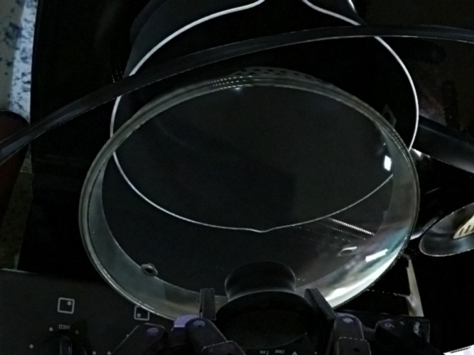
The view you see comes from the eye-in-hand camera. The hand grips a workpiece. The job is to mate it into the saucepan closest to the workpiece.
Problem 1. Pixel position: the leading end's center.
(251, 217)
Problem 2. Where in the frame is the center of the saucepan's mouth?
(271, 152)
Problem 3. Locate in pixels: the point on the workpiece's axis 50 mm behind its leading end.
(259, 281)
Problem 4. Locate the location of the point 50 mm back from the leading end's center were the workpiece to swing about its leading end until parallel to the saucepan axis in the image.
(260, 291)
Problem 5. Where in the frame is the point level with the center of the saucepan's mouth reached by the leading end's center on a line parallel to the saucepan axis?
(245, 175)
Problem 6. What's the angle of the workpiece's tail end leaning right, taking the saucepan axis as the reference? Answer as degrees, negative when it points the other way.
1
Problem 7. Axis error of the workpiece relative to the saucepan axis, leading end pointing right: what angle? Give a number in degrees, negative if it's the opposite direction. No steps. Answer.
-1
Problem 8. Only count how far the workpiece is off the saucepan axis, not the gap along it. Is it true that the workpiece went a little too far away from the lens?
Yes
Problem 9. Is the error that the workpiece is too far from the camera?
Yes
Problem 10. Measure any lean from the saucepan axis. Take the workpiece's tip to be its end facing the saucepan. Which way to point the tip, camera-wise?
Toward the camera.
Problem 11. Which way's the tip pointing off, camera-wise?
Away from the camera.
